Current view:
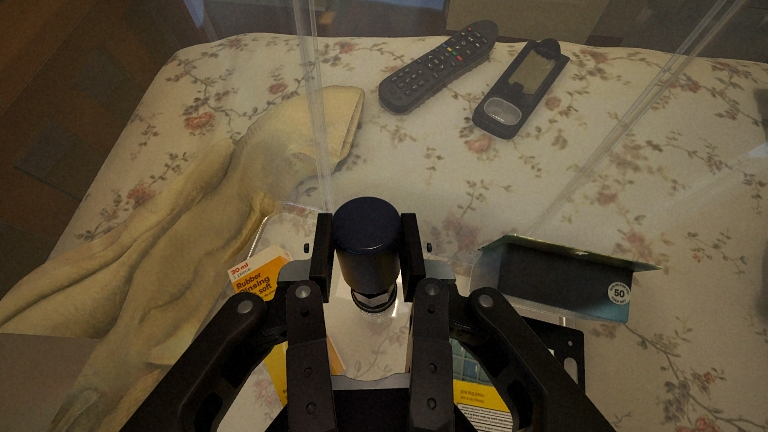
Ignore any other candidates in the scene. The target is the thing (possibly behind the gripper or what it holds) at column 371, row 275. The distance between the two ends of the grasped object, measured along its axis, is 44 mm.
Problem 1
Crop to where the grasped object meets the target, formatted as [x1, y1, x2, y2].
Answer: [320, 210, 450, 340]
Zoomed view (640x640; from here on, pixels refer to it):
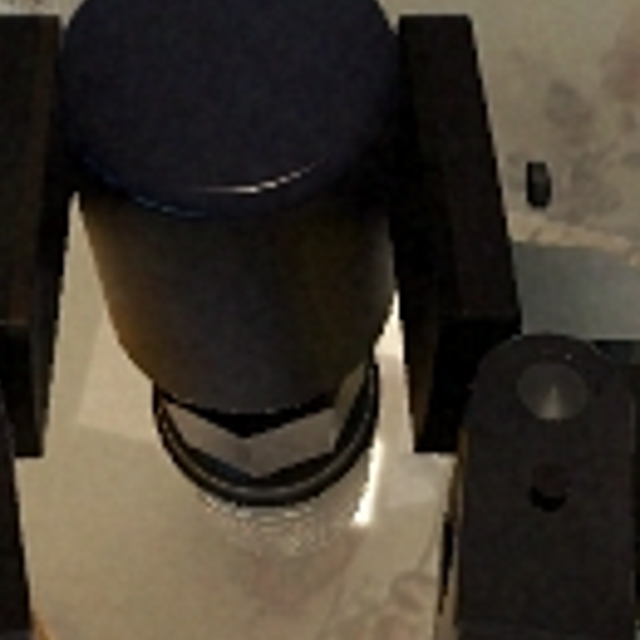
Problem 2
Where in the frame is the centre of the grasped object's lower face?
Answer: (251, 276)
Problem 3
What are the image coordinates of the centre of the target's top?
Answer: (252, 320)
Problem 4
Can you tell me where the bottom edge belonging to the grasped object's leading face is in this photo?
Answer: (246, 414)
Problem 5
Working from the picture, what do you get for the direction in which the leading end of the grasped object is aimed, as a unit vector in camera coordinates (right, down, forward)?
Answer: [0.03, 0.61, 0.79]
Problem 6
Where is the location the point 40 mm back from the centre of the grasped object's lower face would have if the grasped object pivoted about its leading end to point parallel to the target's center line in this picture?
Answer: (229, 165)
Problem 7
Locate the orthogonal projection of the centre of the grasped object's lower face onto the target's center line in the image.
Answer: (248, 301)
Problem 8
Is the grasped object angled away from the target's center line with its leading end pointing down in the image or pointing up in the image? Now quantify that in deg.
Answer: Down, 13°
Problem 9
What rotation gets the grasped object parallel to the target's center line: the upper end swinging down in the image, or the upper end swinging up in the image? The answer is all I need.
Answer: Down
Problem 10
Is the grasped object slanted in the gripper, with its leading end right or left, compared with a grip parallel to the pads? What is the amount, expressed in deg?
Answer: Right, 5°
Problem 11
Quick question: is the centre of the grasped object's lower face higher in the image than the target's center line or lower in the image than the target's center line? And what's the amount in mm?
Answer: Higher, 3.0 mm
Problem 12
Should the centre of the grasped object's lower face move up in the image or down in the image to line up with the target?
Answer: Down
